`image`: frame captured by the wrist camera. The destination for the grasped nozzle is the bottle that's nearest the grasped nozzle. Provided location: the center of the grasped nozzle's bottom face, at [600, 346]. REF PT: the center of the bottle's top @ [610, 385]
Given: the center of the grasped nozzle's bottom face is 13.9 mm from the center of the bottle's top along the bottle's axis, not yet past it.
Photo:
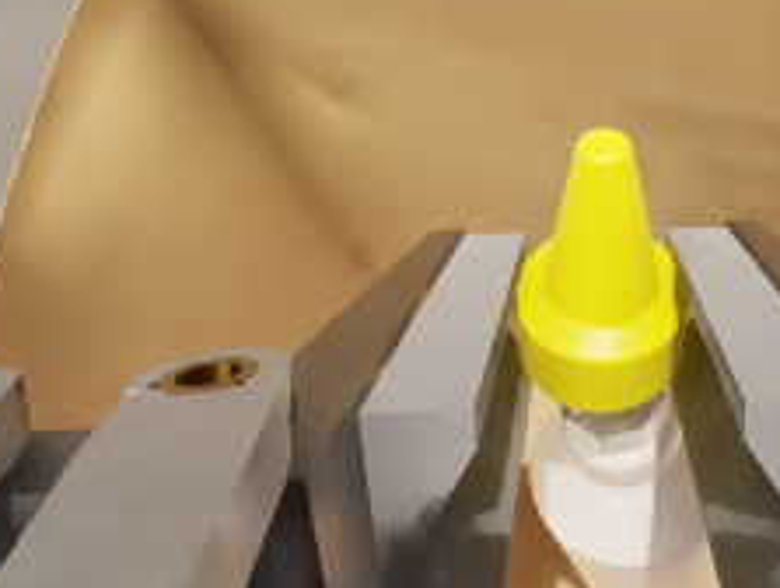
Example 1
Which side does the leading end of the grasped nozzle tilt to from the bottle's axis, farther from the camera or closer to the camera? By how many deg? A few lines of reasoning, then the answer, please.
If it were straight, the grasped nozzle would be seen about 25° from end-on
It's seen about 35° from end-on
Its tail end leans 35 - 25 = 10° farther from the camera, so its leading end points closer to the camera
So: 10° closer

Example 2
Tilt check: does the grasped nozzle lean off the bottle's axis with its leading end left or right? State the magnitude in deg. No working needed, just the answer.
10° left

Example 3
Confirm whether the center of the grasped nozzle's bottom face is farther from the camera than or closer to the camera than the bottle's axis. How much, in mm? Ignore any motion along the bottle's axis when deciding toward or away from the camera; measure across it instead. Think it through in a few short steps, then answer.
Leading end at [600, 346], bottle at [610, 385]
Gap along the axis ≈ 13.9 mm
Pushed straight on, it lands at [612, 387]
Its miss has a component of 3.3 px closer to the camera
Scale that way ≈ 6.76 px/mm
Offset = 3.3 / 6.76 = 0.5 mm
So: 0.5 mm closer

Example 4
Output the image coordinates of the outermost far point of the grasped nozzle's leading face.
[580, 285]

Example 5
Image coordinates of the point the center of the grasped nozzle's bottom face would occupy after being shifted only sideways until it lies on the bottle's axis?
[598, 343]
